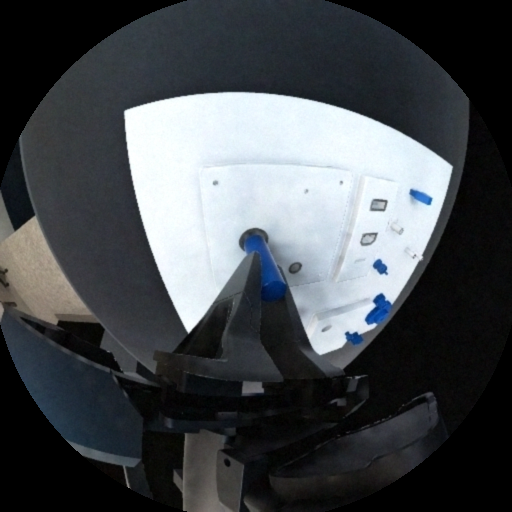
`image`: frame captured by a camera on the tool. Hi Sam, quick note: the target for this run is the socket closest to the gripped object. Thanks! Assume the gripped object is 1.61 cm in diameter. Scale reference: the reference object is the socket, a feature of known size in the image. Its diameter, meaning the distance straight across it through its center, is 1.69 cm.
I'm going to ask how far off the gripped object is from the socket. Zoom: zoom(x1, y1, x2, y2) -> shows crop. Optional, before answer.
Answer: zoom(200, 210, 300, 310)
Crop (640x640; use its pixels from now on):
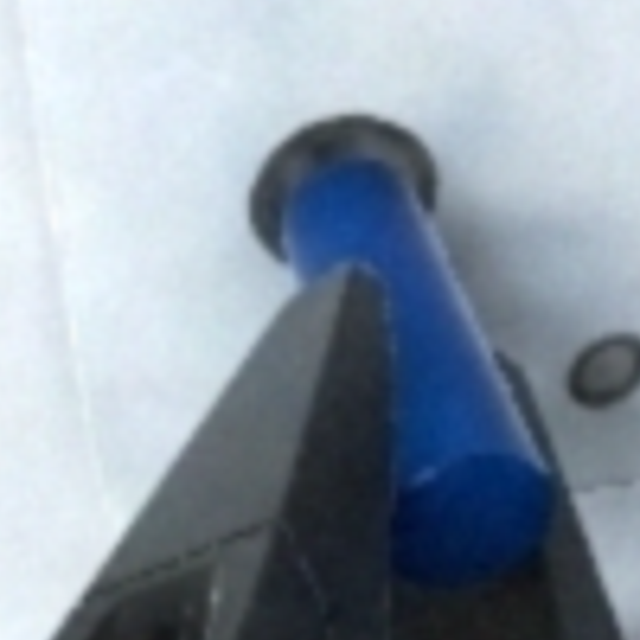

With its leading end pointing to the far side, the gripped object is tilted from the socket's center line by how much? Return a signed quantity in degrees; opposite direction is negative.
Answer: 0
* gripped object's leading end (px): [348, 217]
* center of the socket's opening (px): [344, 200]
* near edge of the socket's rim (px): [321, 139]
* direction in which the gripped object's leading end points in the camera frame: [-0.20, -0.57, 0.79]
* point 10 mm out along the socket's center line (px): [362, 248]
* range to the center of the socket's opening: 13.4 cm
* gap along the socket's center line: 1 mm
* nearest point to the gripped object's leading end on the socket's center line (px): [345, 203]
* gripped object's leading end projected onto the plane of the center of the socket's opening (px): [347, 214]
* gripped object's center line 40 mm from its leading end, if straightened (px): [437, 455]
